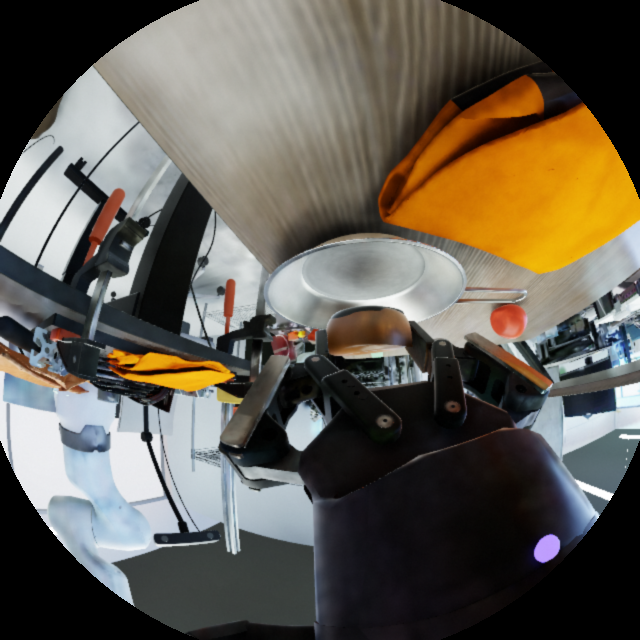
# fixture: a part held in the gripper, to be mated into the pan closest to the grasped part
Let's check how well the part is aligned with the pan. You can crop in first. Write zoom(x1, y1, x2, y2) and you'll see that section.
zoom(170, 70, 540, 440)
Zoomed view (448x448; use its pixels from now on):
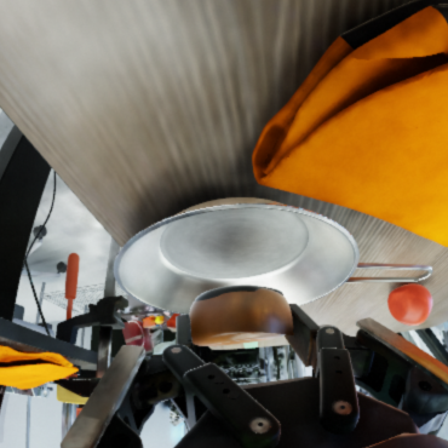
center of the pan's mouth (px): (237, 281)
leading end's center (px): (238, 293)
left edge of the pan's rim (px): (128, 291)
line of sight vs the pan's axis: 67 deg
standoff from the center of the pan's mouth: 3.2 mm
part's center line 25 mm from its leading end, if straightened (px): (241, 334)
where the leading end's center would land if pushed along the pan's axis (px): (238, 288)
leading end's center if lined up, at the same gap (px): (238, 286)

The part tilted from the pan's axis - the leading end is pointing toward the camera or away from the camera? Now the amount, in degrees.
toward, 8 deg

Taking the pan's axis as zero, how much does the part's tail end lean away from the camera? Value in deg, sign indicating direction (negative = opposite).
+8

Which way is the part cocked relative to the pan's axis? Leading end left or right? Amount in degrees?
left, 1 deg

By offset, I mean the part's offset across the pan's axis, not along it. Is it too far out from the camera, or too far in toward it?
Too far out from the camera, 9.5 mm.

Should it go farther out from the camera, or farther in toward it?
Farther in toward the camera, 9.5 mm.
